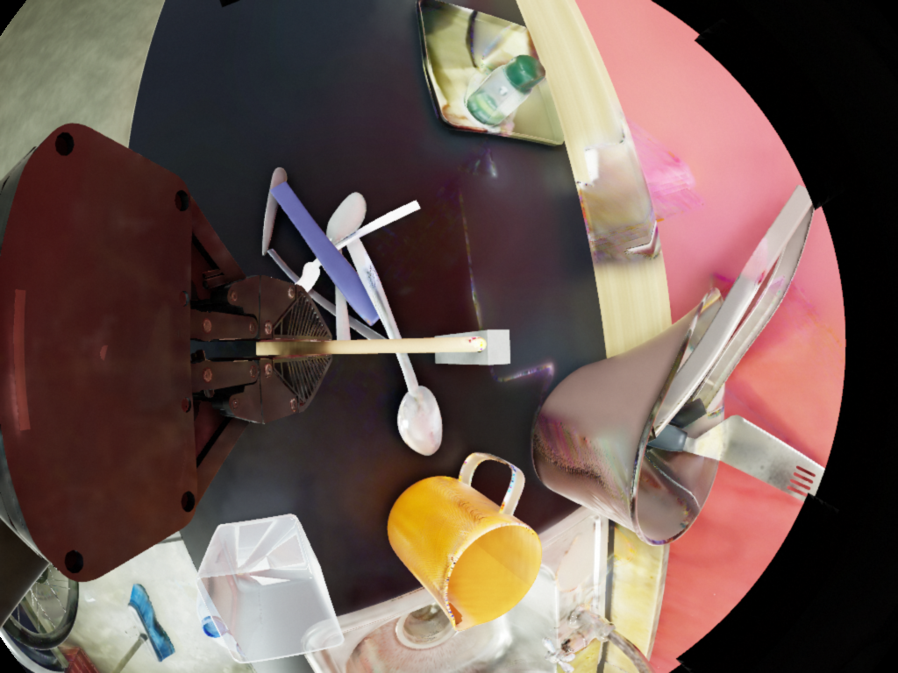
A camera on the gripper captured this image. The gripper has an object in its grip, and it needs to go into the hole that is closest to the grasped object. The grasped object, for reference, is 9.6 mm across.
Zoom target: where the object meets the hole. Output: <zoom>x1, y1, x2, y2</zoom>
<zoom>410, 290, 510, 390</zoom>
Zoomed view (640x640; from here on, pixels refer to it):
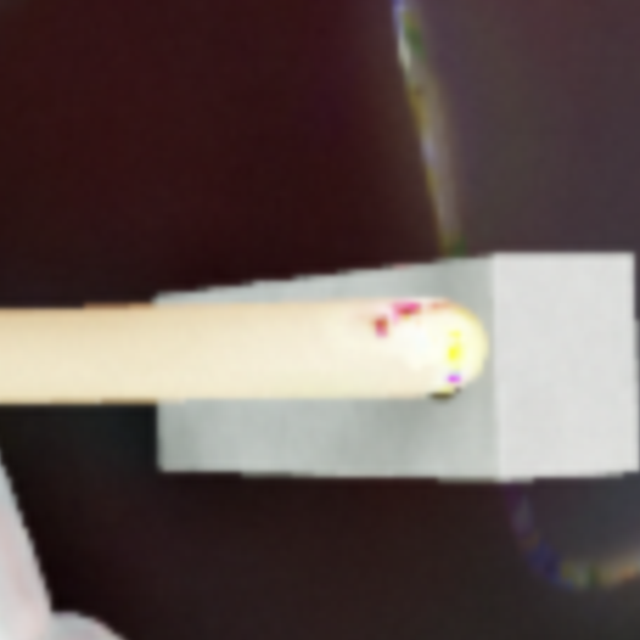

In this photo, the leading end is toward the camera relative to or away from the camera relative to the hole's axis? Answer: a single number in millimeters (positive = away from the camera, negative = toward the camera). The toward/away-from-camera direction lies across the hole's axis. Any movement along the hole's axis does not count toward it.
-7.5

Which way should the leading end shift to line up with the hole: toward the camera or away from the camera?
away

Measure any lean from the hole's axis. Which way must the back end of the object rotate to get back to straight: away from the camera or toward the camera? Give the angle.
Toward the camera, 3°

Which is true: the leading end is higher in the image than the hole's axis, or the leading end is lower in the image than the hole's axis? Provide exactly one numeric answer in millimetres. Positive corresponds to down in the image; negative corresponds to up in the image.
-0.3

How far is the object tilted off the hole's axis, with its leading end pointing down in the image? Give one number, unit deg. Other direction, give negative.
0

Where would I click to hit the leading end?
(479, 345)

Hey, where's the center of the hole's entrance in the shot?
(441, 349)

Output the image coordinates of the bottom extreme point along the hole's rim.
(442, 402)

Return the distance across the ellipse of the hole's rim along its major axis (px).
104

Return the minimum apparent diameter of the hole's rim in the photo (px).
56

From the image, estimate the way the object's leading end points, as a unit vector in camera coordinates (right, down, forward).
[0.91, -0.01, 0.41]

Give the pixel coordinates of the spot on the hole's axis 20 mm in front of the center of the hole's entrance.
(268, 353)

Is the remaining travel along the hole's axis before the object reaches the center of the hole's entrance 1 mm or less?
yes

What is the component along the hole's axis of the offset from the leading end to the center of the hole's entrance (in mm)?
0.2

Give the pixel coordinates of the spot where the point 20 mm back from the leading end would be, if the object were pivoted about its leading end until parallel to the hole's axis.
(303, 349)

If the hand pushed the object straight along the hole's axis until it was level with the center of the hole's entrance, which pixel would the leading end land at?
(481, 345)
